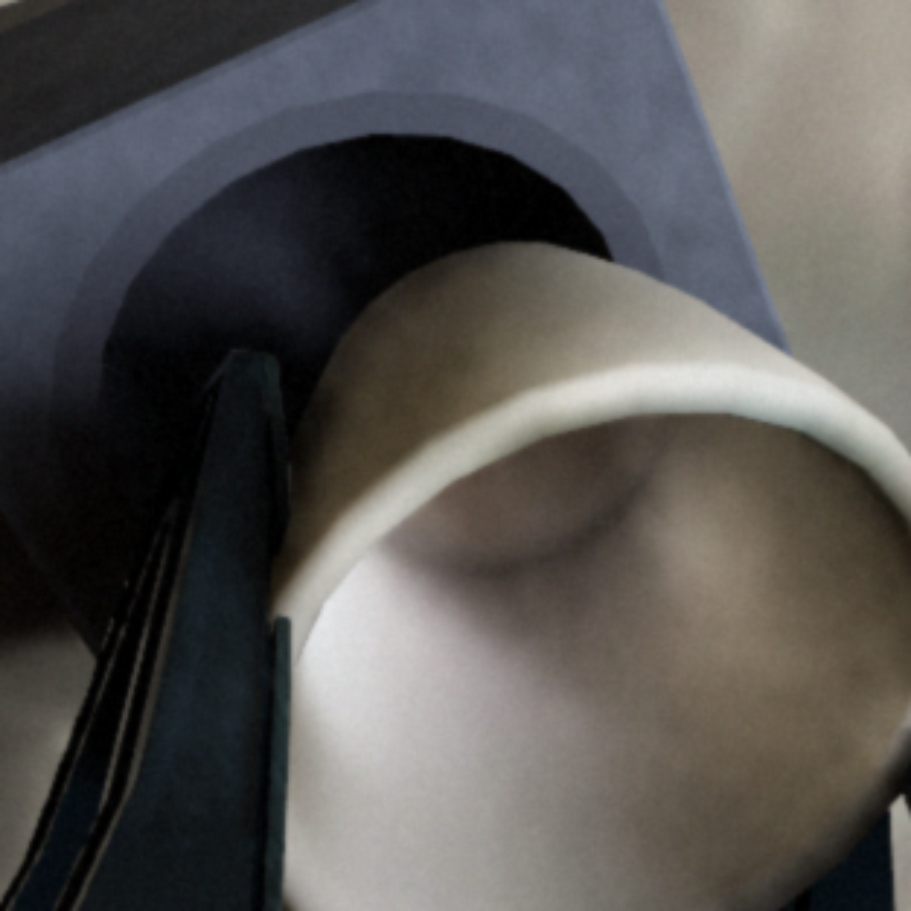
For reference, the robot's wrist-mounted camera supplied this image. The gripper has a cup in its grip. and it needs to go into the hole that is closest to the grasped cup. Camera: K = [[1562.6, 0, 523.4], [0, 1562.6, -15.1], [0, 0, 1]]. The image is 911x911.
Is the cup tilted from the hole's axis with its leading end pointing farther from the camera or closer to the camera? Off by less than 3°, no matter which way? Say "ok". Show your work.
If it were straight, the cup would be seen about 37° from end-on
It's seen about 37° from end-on
Its back end leans 37 - 37 = 0°
Final answer: ok
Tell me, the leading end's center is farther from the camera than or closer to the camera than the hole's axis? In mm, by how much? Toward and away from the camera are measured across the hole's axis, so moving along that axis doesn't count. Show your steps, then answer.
Leading end at (492, 392), hole at (375, 377)
Gap along the axis ≈ 1.2 mm
Pushed straight in, it lands at (489, 385)
Its miss has a component of 50.4 px farther from the camera
Scale that way ≈ 8.94 px/mm
Offset = 50.4 / 8.94 = 5.6 mm
Final answer: Farther, 5.6 mm
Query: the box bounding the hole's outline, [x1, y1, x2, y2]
[97, 133, 629, 599]
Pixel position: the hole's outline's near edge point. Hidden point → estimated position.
(287, 152)
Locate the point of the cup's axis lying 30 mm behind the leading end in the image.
(582, 617)
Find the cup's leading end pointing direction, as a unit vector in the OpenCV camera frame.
[-0.25, -0.33, 0.91]
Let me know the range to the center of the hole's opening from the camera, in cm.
14.9 cm
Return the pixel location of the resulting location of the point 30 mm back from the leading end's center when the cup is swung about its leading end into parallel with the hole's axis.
(587, 615)
